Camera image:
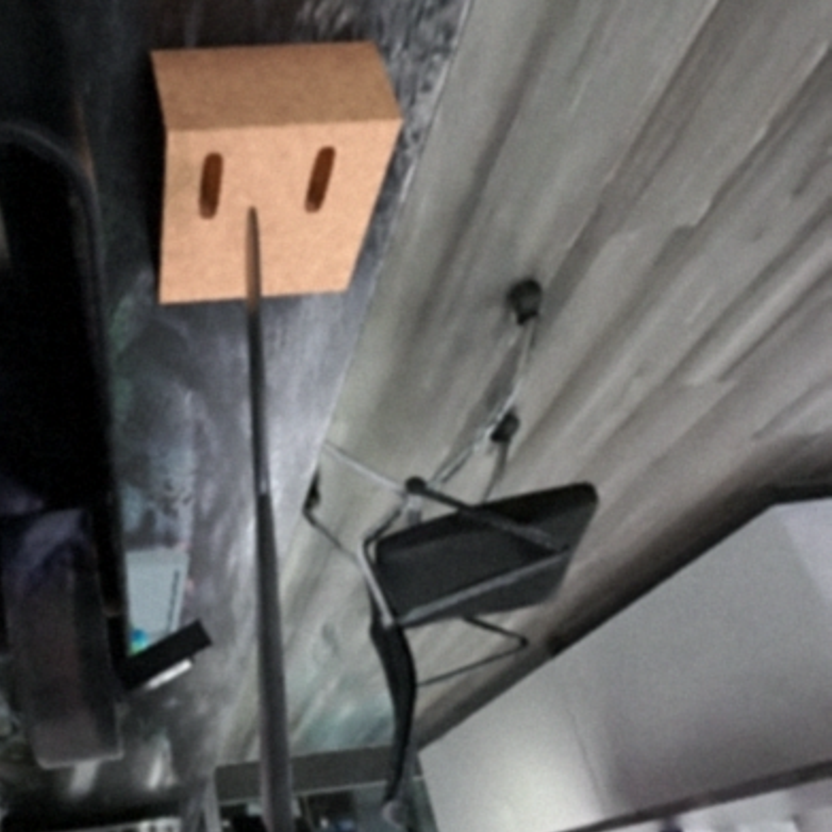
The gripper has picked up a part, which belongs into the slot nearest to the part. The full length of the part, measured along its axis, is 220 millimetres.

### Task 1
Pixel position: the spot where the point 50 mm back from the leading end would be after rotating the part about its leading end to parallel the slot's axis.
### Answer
[280, 341]
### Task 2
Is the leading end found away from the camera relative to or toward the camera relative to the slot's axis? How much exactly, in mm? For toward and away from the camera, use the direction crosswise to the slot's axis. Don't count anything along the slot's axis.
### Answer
toward, 5.9 mm
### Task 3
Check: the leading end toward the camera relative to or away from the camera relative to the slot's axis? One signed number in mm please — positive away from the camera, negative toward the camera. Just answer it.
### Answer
-5.9
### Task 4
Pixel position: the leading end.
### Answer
[250, 215]
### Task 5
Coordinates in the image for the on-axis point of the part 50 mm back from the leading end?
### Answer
[256, 343]
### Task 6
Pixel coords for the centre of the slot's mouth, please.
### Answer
[210, 187]
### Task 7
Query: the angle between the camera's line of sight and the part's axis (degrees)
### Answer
38 degrees
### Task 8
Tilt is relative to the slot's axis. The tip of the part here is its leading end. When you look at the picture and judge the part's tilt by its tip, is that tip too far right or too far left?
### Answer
The tip is too far right.
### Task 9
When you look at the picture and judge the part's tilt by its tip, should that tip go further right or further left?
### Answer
The tip should go further left.
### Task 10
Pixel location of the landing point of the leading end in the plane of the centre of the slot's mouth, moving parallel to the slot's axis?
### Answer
[236, 158]
